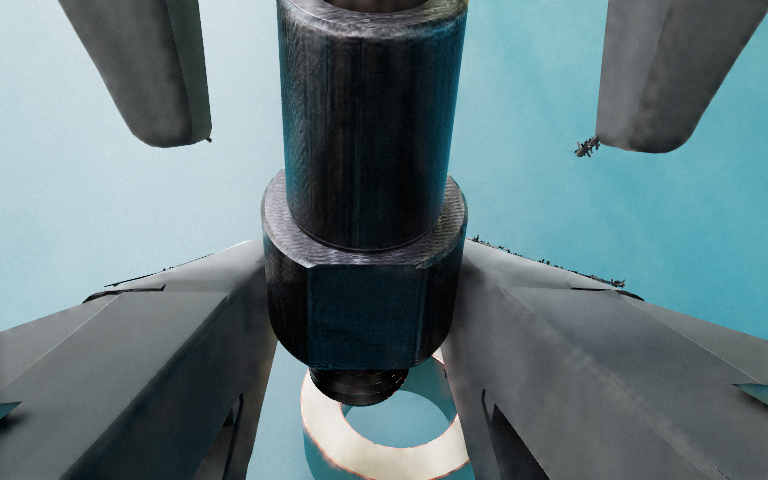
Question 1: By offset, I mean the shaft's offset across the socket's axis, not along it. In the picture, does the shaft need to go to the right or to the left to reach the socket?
It needs to go to the right.
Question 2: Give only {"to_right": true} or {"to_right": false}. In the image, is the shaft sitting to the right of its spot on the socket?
{"to_right": false}
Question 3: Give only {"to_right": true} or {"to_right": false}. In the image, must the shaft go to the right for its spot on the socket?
{"to_right": true}
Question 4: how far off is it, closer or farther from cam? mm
closer, 2 mm
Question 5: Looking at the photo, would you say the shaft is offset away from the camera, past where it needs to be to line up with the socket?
No
